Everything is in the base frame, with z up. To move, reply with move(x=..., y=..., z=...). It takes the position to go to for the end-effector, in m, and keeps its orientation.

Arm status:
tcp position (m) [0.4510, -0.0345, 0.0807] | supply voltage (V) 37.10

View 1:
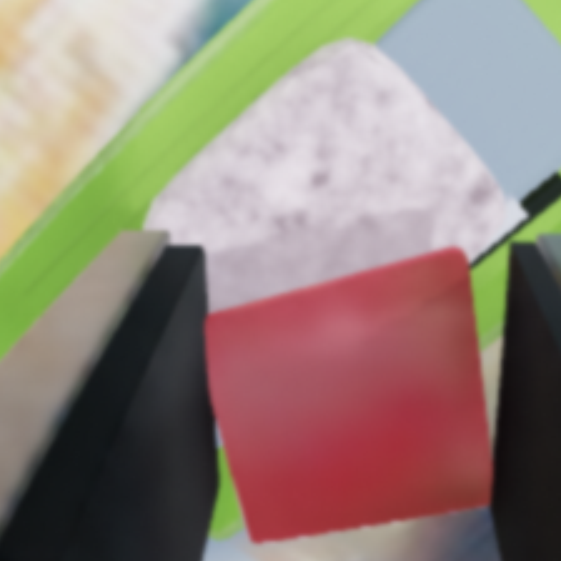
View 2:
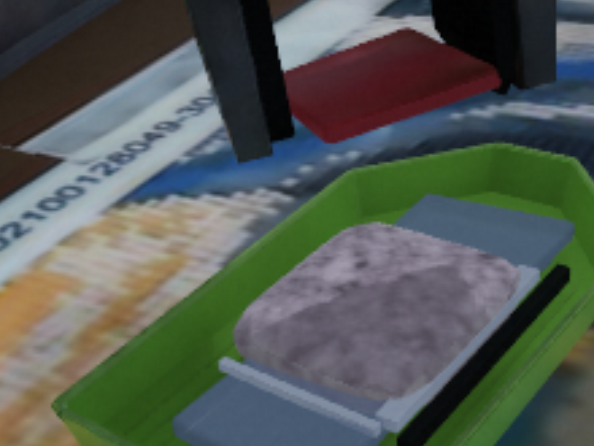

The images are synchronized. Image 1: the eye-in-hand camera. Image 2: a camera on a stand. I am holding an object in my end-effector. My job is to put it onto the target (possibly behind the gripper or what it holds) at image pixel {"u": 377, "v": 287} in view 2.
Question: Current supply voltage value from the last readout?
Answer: 37.10 V
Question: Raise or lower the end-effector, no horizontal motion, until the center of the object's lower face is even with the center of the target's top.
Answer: move(x=0.4510, y=-0.0345, z=0.0501)
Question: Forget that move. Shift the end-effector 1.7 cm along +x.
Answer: move(x=0.4680, y=-0.0345, z=0.0807)
